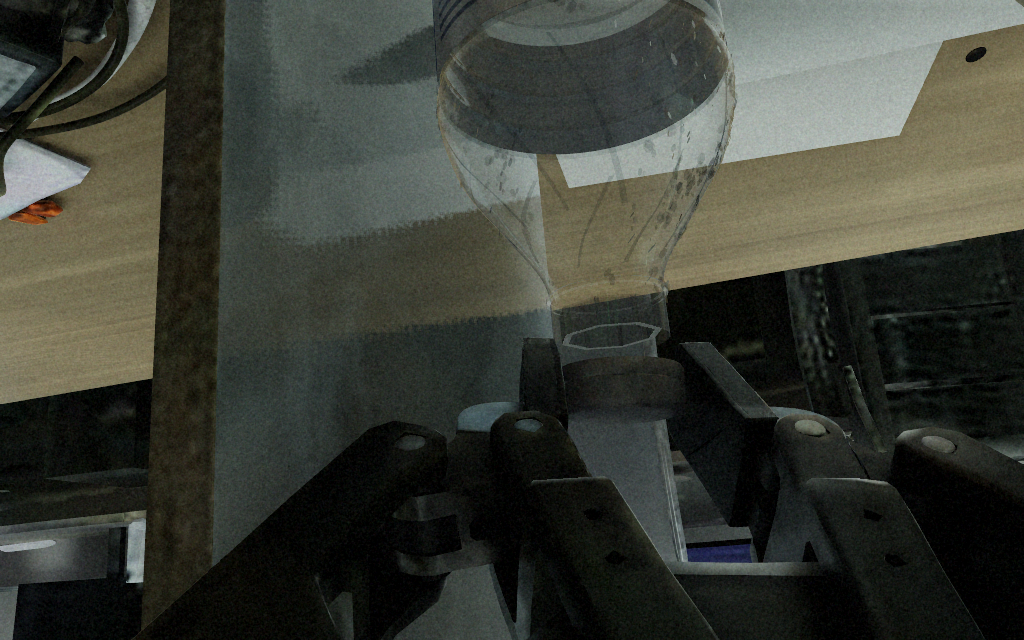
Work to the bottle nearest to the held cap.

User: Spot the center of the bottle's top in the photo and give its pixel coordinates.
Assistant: (611, 336)
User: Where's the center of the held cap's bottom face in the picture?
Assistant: (618, 370)
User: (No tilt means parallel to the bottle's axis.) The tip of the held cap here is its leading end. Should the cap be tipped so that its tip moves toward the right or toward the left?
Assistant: Its tip should move toward the left.
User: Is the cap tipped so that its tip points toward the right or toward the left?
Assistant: Its tip points toward the right.
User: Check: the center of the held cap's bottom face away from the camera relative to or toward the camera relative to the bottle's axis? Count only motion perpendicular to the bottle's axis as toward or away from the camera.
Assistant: Away
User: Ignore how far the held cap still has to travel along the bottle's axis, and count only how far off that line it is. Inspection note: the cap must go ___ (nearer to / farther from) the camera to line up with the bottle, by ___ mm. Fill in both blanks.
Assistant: Nearer to, 2.3 mm
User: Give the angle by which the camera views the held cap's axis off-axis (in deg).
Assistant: 78°
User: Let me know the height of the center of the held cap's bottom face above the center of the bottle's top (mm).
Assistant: 6.7 mm
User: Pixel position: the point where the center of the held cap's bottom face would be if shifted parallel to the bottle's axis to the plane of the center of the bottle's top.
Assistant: (615, 339)
